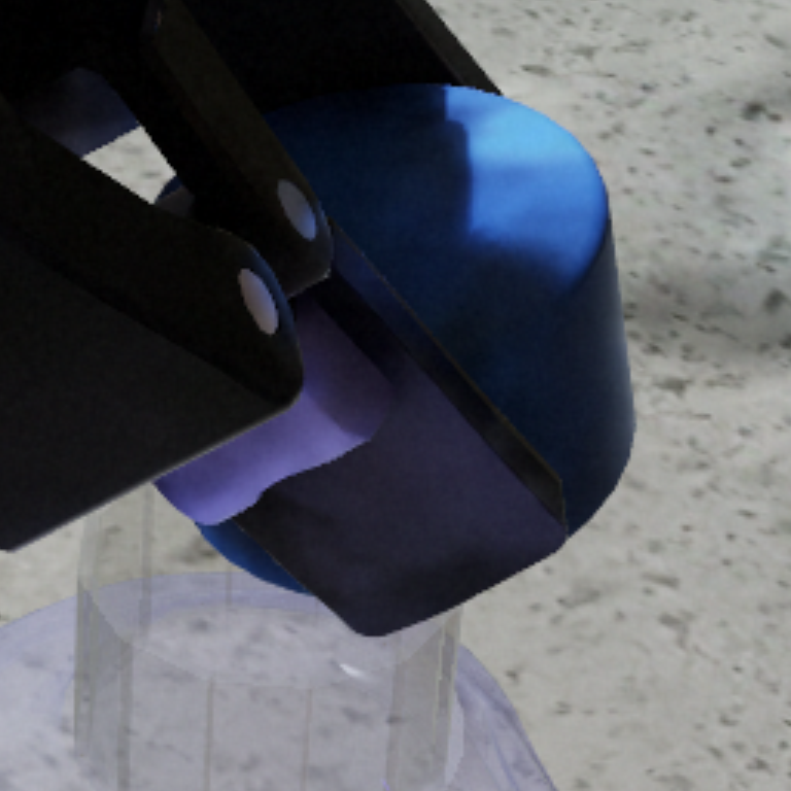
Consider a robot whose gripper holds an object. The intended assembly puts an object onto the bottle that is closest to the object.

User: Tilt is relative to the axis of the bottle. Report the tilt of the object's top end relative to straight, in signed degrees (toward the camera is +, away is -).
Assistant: +3°
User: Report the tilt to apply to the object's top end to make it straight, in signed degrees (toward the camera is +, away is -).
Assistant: -3°
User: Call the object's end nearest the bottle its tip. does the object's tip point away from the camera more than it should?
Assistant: yes
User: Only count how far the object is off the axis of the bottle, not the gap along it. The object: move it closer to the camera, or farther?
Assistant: Closer
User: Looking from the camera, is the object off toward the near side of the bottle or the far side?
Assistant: Far side
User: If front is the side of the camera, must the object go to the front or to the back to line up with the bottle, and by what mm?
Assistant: To the front, 6 mm.
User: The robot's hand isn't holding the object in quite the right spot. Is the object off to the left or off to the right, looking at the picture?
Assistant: It's off to the right.
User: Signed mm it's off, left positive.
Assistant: -12 mm
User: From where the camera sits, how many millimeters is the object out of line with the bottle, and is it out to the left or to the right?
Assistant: 12 mm, to the right
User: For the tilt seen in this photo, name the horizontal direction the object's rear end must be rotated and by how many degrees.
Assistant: Right, 11°
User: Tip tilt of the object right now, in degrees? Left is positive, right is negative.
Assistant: -11°
